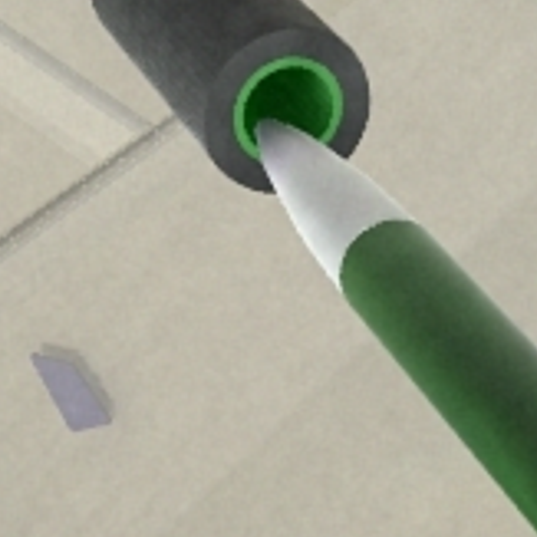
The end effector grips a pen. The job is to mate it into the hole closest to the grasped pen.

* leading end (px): [262, 124]
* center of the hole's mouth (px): [288, 111]
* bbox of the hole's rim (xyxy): [243, 66, 333, 156]
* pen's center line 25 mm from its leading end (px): [358, 233]
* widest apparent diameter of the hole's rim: 96 px
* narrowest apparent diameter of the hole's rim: 83 px
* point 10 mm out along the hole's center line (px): [325, 151]
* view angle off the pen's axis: 28.7°
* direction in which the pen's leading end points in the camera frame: [-0.30, -0.24, 0.92]
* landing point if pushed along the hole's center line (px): [252, 114]
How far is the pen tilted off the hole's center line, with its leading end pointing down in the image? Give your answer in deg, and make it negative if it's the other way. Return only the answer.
0.2
